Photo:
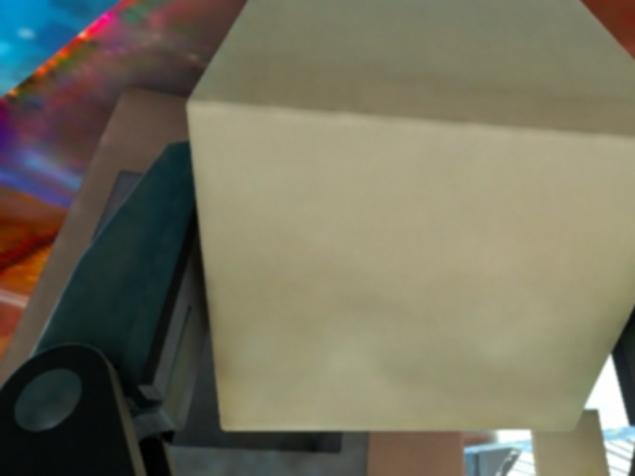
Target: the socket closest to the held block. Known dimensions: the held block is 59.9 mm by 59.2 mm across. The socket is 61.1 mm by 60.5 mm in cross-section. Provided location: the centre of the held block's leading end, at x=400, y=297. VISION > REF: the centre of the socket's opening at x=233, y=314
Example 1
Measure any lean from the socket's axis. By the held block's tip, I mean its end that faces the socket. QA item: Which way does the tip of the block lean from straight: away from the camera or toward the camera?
The tip leans 16° toward the camera.
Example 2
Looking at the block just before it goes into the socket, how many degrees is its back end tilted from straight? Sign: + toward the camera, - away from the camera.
-16°
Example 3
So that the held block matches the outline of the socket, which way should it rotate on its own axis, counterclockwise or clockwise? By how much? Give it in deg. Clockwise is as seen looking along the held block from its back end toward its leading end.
1 degree counterclockwise
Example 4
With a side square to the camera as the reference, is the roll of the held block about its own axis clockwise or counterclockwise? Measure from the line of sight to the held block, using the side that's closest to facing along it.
counterclockwise
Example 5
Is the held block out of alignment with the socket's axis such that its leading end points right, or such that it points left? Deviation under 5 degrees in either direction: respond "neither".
right
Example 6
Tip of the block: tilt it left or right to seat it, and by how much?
Left by 15°
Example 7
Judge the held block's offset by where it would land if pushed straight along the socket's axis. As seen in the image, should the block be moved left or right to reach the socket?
Left
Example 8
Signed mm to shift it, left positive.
33.2 mm
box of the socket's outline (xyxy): [47, 193, 359, 453]
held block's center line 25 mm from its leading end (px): x=415, y=205
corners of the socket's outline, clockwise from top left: x=138, y=193, x=359, y=228, x=341, y=453, x=47, y=440
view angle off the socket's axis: 20 degrees
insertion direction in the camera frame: [-0.34, 0.58, 0.74]
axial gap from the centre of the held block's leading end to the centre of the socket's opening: 38.0 mm
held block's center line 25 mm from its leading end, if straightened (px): x=441, y=243
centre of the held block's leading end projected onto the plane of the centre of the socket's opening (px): x=357, y=351
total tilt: 22 degrees
